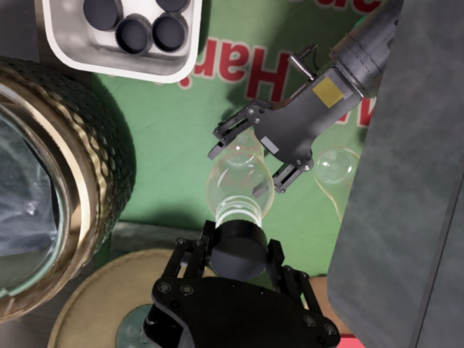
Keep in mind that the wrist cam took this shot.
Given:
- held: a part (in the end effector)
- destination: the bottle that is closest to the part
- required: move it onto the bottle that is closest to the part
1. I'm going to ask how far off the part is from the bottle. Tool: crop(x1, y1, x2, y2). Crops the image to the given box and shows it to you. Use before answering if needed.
crop(190, 180, 300, 290)
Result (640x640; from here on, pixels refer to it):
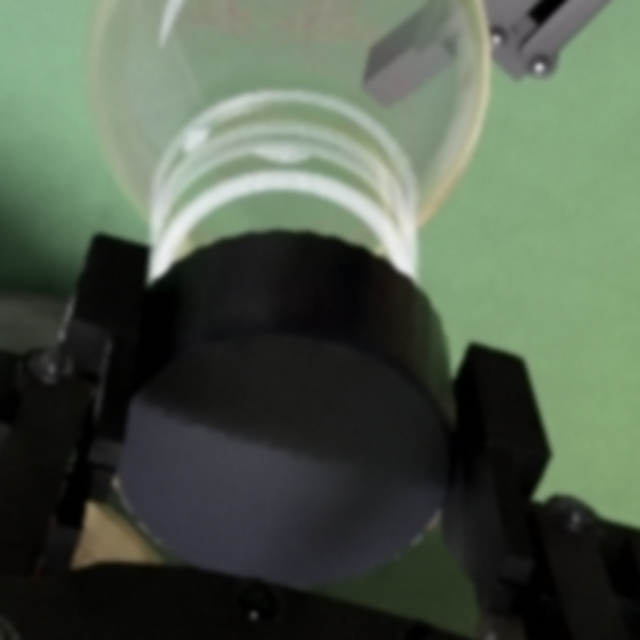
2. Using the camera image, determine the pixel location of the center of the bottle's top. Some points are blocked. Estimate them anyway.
(282, 293)
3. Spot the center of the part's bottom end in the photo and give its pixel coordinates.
(286, 361)
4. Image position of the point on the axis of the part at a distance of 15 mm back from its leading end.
(281, 449)
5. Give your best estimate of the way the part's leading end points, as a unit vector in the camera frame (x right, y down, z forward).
[0.06, -0.45, 0.89]
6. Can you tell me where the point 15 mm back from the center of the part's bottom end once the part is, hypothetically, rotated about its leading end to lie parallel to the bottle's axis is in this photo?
(285, 439)
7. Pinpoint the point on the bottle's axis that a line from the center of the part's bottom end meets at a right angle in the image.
(282, 320)
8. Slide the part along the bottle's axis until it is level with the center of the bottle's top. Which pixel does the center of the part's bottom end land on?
(286, 334)
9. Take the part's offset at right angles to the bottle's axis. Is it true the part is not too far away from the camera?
No
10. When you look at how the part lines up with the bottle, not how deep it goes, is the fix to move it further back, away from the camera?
No
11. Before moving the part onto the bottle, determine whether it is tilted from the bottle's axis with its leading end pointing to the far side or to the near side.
near side
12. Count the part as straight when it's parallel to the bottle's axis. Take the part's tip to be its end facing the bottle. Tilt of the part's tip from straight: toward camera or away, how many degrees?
Toward, 5°
